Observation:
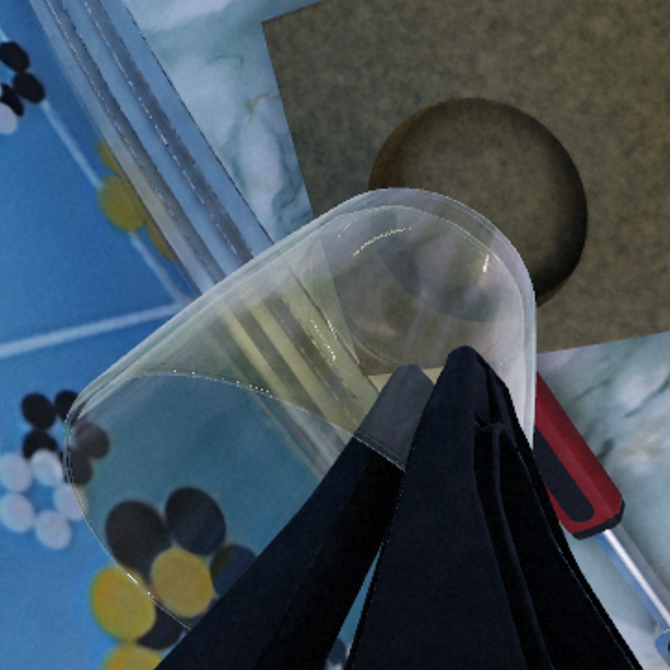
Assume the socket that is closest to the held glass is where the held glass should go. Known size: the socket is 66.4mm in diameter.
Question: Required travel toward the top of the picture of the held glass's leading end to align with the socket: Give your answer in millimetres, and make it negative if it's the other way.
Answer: +14.1
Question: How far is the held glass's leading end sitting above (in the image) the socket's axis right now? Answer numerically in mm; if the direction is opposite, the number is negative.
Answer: -14.1
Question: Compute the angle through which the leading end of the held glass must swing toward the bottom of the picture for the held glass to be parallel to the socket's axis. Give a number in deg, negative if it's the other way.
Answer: +11
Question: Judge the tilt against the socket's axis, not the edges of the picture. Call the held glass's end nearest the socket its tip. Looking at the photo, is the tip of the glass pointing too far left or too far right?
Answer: It's pointing too far left.
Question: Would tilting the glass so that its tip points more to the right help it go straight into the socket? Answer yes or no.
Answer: yes
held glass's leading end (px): x=417, y=293
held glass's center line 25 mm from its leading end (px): x=387, y=348
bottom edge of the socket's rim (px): x=472, y=321
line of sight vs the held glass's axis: 36°
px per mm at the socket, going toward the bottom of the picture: 3.4
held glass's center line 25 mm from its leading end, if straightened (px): x=378, y=328
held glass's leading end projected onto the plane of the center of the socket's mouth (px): x=457, y=259
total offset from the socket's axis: 14.9 mm
